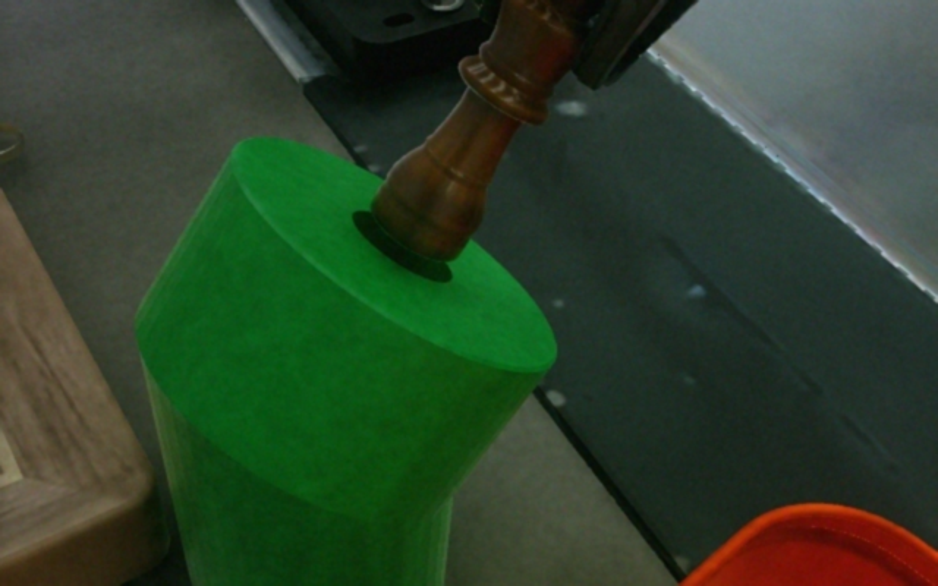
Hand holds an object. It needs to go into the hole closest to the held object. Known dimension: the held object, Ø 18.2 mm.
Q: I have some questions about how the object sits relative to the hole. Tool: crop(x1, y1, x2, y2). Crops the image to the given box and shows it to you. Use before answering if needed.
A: crop(90, 0, 620, 530)
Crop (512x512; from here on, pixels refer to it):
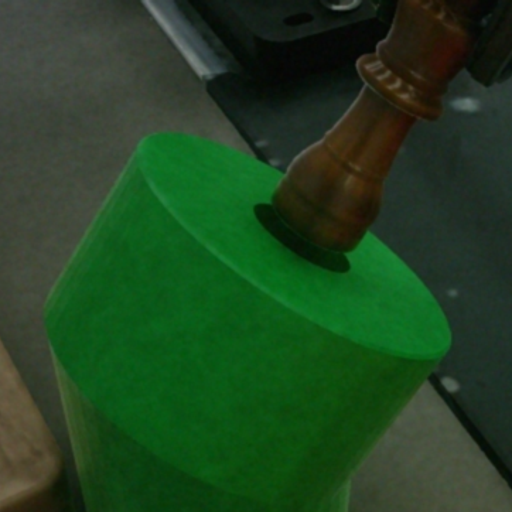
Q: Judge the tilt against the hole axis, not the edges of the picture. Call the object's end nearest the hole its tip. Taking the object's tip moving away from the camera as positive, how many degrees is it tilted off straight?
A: 6°
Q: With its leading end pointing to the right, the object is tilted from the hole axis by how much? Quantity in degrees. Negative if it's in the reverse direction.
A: 1
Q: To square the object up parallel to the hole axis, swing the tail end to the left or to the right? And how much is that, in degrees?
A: 1° right
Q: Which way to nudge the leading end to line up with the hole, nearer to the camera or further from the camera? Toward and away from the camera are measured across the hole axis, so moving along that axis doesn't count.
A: Further
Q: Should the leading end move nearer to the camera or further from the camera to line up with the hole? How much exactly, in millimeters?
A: 5.4 mm further
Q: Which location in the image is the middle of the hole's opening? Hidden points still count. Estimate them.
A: [302, 237]
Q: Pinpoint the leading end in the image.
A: [313, 222]
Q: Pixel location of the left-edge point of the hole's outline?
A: [254, 205]
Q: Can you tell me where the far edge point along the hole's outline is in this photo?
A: [311, 224]
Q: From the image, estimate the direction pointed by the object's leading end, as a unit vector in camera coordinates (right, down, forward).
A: [-0.52, 0.76, 0.39]
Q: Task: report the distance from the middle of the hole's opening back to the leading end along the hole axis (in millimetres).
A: 5.1
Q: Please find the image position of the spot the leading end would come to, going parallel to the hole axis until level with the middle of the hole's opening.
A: [298, 244]
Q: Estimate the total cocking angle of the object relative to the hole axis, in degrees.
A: 6
